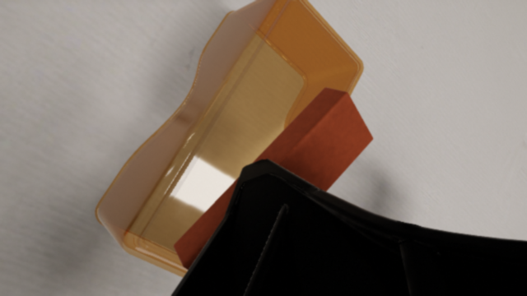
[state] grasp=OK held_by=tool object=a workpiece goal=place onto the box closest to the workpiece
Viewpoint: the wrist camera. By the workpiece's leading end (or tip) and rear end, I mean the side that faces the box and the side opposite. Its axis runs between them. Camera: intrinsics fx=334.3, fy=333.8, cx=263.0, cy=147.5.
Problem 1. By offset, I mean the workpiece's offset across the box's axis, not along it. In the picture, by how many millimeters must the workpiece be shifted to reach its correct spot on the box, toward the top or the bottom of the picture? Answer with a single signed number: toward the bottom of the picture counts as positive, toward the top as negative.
-20 mm
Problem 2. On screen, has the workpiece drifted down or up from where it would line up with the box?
Down
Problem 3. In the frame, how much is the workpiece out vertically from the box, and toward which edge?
20 mm, toward the bottom edge
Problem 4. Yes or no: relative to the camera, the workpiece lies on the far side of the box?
No
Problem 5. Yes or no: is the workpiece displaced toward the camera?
Yes
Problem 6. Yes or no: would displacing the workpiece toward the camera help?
No
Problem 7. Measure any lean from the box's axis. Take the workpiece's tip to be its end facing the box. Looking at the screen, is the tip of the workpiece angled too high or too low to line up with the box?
Too high
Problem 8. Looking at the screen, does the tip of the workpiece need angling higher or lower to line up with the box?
Lower
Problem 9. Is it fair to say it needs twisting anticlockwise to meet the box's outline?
Yes
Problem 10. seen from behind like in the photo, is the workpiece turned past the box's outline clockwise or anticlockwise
clockwise
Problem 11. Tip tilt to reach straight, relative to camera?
2.1° away from the camera.
